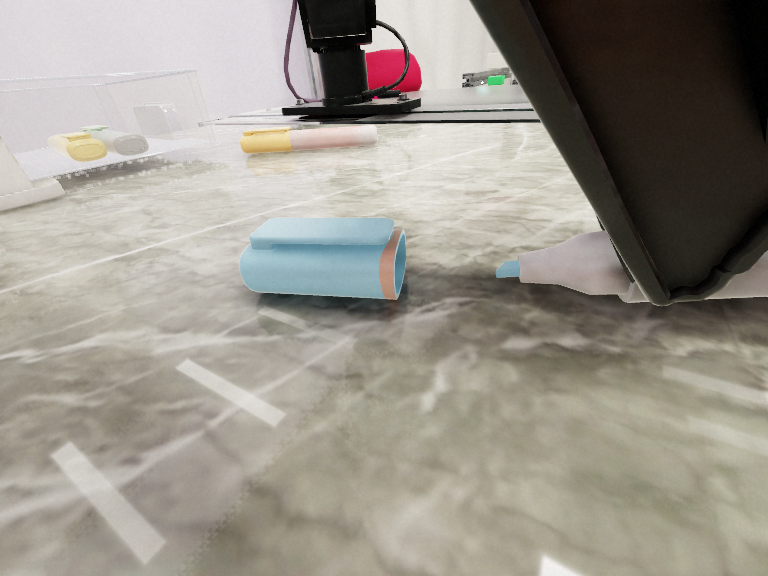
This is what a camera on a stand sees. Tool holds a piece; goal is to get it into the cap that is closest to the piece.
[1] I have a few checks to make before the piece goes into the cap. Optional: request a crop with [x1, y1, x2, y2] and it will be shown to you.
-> [280, 90, 650, 460]
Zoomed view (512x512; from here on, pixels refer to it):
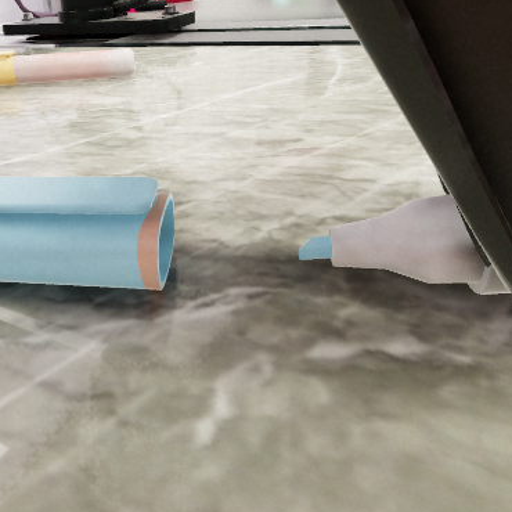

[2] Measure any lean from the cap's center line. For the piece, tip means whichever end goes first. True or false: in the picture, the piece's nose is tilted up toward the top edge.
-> False

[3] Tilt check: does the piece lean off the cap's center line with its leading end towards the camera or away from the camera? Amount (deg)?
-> Away, 7°

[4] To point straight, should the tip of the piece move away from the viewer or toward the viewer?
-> toward
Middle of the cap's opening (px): x=167, y=239
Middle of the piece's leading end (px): x=298, y=251
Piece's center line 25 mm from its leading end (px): x=446, y=240
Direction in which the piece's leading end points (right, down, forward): [-0.95, 0.06, 0.32]
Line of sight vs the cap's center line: 82°
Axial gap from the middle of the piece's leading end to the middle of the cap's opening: 25.7 mm
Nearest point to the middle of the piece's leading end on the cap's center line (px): x=300, y=242
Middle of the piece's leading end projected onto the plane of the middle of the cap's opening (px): x=167, y=247
